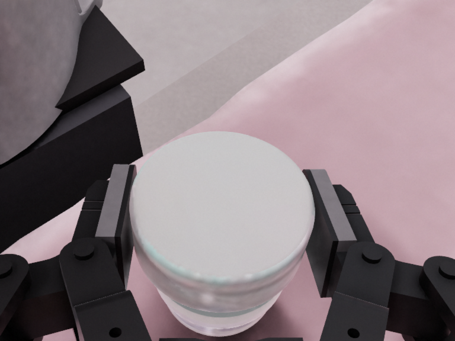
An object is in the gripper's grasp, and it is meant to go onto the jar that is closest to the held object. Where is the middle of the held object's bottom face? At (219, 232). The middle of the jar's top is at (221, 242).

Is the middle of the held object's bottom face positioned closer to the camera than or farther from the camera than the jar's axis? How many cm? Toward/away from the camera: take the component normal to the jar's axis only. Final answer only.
Closer, 0.02 cm

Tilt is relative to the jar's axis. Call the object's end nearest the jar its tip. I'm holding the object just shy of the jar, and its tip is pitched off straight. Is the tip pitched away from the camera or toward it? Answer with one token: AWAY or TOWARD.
TOWARD

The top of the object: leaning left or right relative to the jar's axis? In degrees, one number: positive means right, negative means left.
1

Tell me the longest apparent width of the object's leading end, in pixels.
171 px

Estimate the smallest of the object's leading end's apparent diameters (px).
144 px

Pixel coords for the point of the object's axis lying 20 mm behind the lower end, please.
(223, 196)

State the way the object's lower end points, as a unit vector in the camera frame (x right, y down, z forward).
[-0.07, 0.63, 0.77]

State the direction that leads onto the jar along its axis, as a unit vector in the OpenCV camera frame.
[-0.04, 0.48, 0.88]

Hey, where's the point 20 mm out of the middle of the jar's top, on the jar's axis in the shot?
(222, 219)

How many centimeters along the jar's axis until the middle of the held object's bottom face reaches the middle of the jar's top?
0.90 cm

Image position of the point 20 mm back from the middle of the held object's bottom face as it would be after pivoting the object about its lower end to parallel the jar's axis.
(221, 207)

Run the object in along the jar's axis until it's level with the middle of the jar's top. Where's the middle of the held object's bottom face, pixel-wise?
(218, 242)
